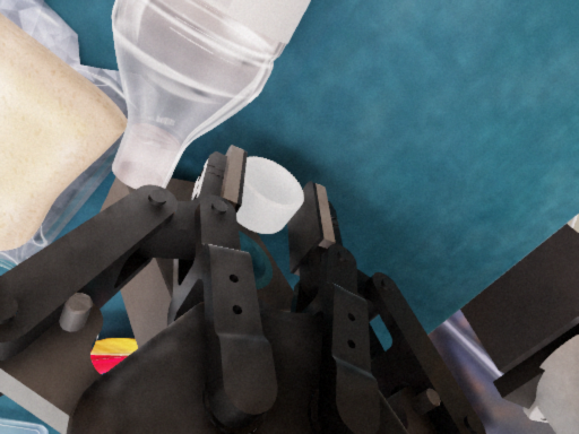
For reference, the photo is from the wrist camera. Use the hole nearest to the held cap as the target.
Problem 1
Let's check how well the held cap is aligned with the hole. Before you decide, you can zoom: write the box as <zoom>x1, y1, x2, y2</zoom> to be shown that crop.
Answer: <zoom>140, 160, 320, 340</zoom>
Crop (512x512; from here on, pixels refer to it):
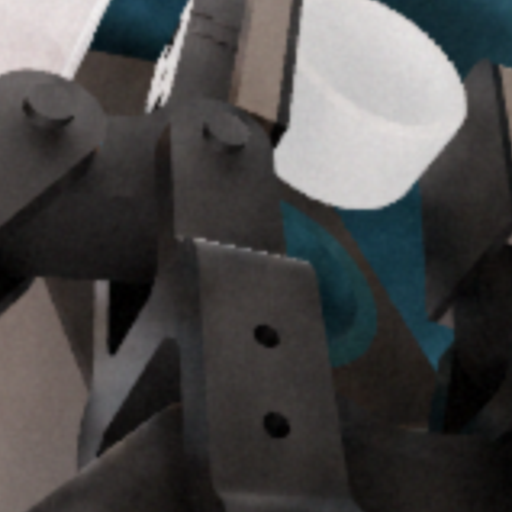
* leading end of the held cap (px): (323, 139)
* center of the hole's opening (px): (268, 268)
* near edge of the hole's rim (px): (232, 321)
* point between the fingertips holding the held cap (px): (365, 86)
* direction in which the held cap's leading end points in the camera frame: [-0.50, 0.66, 0.56]
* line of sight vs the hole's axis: 56.0°
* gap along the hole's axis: 24 mm
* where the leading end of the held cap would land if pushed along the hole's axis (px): (251, 244)

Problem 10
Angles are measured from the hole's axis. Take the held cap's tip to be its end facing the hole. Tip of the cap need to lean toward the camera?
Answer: Yes

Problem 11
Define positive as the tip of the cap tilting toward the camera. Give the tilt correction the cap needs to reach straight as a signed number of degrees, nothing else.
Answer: 9.5

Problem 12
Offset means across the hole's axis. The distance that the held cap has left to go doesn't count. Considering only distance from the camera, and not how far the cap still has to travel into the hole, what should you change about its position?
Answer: Move it closer to the camera

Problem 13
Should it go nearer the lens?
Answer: Yes
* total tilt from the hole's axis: 9.5°
